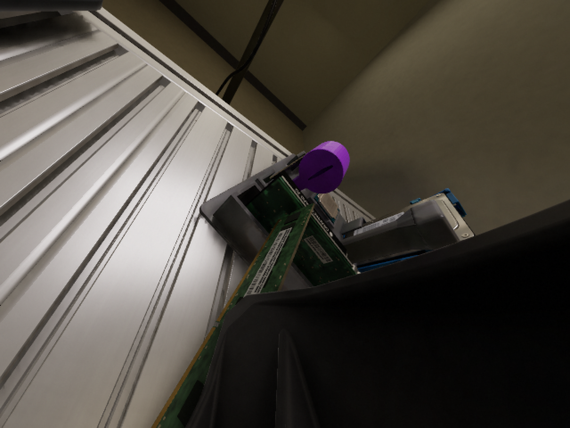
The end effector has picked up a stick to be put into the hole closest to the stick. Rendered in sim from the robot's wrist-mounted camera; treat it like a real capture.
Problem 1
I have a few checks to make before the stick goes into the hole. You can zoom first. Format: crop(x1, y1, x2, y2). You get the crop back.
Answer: crop(220, 110, 420, 310)
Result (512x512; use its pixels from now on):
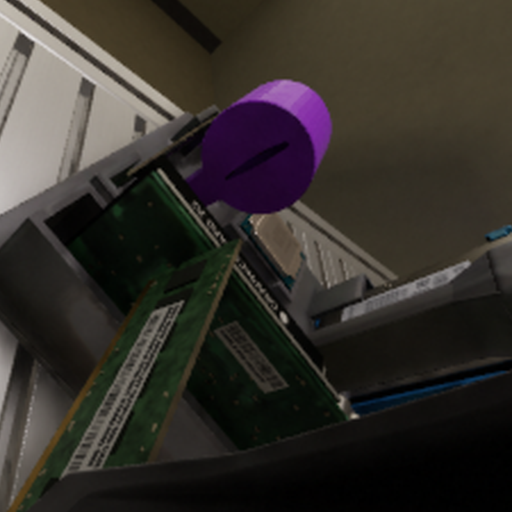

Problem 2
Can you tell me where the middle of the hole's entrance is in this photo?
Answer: (254, 161)

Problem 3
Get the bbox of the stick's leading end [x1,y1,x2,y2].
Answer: [150, 237, 243, 280]

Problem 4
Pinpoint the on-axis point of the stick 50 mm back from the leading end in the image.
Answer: (107, 424)

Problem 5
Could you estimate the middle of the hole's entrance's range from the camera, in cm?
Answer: 19.4 cm

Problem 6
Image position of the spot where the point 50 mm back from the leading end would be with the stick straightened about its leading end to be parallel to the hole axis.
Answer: (86, 399)

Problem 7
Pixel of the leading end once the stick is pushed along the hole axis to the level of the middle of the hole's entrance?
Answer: (272, 157)

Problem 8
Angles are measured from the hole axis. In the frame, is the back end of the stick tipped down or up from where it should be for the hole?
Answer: down

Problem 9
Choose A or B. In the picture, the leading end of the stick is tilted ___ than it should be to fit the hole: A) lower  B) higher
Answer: B

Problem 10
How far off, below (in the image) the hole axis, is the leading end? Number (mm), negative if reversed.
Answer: -3

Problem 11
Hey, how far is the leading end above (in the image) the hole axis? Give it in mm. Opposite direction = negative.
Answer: 3
